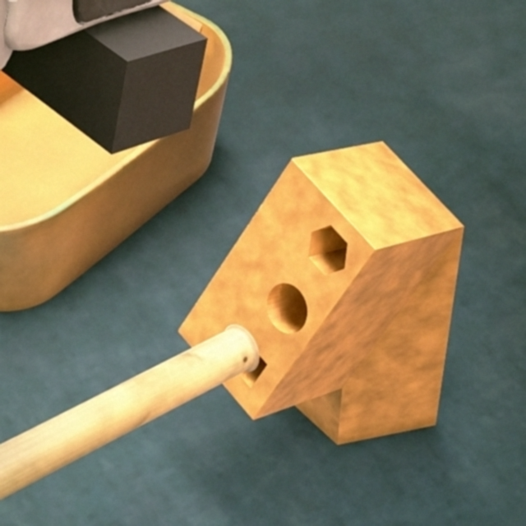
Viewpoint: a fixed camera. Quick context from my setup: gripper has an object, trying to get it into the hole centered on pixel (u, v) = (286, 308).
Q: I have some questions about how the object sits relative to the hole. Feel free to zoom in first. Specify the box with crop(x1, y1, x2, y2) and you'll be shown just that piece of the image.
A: crop(140, 220, 380, 460)
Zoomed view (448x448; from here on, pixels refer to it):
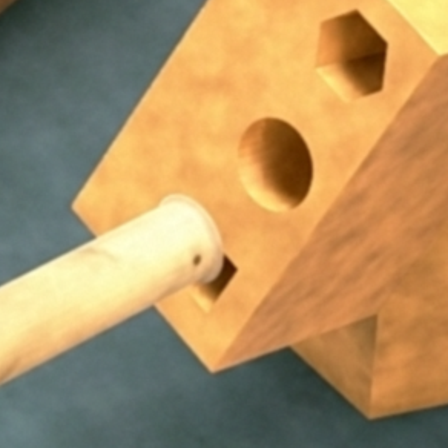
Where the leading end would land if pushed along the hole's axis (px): [263, 215]
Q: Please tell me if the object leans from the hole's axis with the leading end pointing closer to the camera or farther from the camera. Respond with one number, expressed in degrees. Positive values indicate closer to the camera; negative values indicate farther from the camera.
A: +10
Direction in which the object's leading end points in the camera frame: [0.70, -0.33, 0.64]
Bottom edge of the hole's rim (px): [288, 210]
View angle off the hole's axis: 40°
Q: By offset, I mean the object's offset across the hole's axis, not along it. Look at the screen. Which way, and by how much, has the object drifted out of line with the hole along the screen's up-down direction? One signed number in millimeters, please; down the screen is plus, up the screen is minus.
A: +8.5 mm
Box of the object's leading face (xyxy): [156, 194, 223, 282]
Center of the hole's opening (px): [274, 164]
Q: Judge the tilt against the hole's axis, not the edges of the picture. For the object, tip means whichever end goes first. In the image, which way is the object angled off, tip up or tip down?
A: Tip up
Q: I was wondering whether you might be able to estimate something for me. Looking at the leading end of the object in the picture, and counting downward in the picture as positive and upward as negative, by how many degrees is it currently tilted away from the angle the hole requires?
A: -8°
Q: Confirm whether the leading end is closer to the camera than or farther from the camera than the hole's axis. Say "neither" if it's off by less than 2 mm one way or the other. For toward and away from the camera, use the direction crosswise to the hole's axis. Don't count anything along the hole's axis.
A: Farther
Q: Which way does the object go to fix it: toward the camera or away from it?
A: Toward the camera, 6.2 mm.
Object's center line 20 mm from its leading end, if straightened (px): [117, 260]
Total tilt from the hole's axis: 13°
